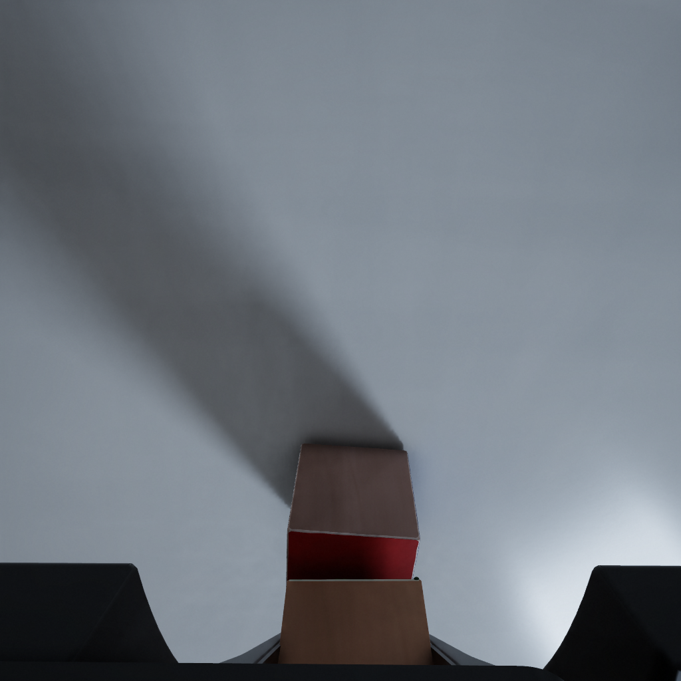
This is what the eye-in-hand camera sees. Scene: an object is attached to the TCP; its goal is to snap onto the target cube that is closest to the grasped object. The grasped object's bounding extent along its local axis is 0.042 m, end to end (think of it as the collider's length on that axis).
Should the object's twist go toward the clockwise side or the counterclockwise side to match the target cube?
clockwise
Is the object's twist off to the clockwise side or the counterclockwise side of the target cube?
counterclockwise
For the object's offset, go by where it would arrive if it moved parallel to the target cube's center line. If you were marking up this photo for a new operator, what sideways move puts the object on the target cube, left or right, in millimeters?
Left, 1.8 mm
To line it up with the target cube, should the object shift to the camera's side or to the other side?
the camera's side
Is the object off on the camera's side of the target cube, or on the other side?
the other side
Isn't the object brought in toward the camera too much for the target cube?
No
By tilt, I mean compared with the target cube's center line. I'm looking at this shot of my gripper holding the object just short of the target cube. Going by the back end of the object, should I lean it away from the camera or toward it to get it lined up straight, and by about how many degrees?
Toward the camera, 4°
